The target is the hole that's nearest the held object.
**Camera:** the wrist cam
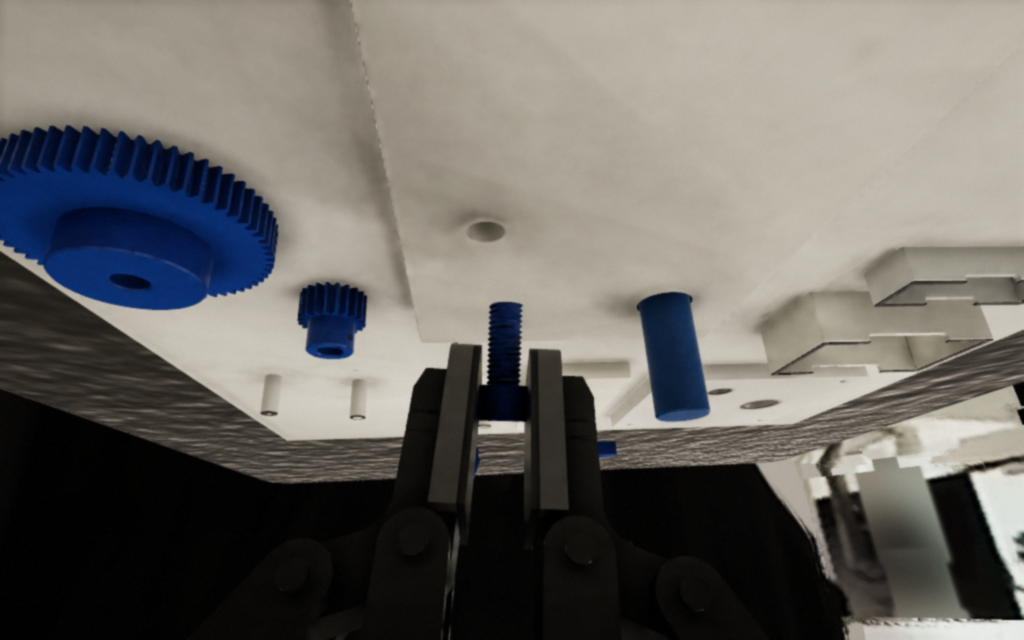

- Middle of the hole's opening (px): (485, 233)
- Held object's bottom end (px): (506, 304)
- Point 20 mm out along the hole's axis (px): (488, 310)
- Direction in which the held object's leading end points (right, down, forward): [0.03, -0.98, 0.17]
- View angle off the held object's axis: 79°
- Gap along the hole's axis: 17.0 mm
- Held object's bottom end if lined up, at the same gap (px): (487, 298)
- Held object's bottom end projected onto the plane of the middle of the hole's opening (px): (503, 241)
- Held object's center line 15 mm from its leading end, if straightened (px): (509, 366)
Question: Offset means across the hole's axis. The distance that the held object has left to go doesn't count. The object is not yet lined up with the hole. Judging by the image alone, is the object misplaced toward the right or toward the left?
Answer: Toward the right
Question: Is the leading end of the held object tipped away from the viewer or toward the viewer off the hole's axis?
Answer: Toward
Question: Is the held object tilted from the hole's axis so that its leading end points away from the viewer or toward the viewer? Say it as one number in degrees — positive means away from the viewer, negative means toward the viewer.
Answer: -13
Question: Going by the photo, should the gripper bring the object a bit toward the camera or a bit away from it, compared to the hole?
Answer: A bit toward the camera, 4.1 mm.
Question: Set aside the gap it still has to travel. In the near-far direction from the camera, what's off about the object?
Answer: It's too far from the camera.
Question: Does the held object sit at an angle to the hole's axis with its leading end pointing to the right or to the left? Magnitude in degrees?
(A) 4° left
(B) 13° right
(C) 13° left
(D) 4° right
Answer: D
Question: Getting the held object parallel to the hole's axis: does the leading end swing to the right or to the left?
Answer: Left
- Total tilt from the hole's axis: 14°
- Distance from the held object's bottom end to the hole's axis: 5.8 mm
